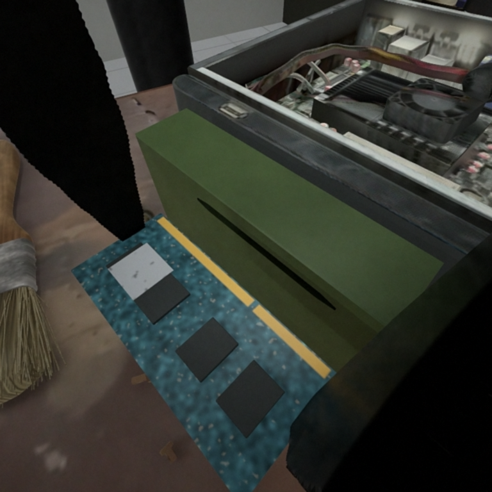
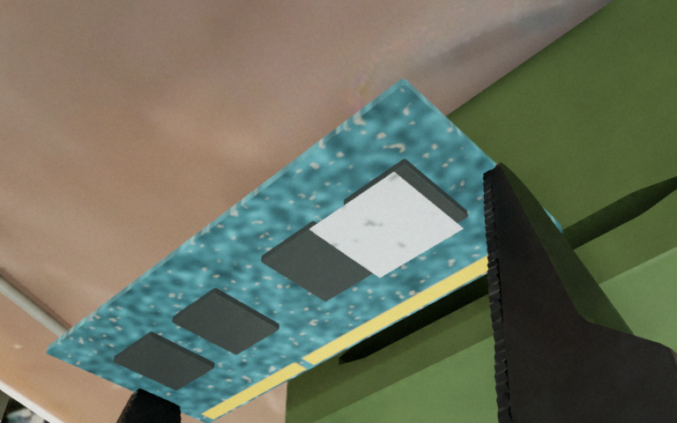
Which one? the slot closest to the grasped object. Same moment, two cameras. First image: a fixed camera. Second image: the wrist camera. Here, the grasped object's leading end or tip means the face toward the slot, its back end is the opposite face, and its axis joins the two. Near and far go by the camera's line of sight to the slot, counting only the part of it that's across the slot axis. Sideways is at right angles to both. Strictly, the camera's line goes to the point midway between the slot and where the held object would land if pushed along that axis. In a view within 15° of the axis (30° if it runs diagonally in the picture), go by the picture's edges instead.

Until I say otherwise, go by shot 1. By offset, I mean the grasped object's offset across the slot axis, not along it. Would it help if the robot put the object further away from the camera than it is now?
Yes
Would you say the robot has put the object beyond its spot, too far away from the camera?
No
